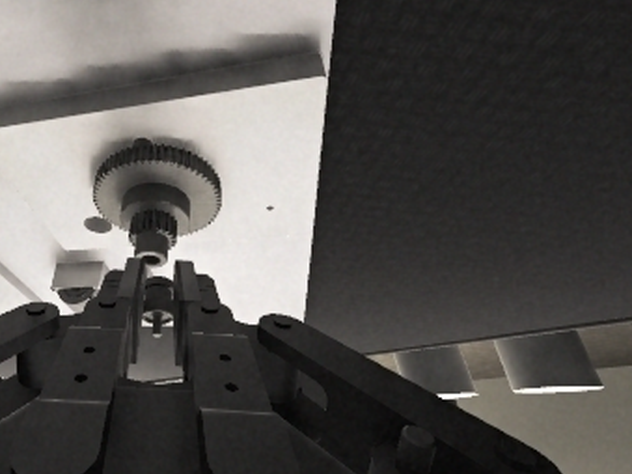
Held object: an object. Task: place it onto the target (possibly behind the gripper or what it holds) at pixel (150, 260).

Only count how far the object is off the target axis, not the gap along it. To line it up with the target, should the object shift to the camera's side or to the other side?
the other side
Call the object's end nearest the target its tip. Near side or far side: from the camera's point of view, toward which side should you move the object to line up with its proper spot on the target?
Far side
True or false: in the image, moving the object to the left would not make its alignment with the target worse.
True
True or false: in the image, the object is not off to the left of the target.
True
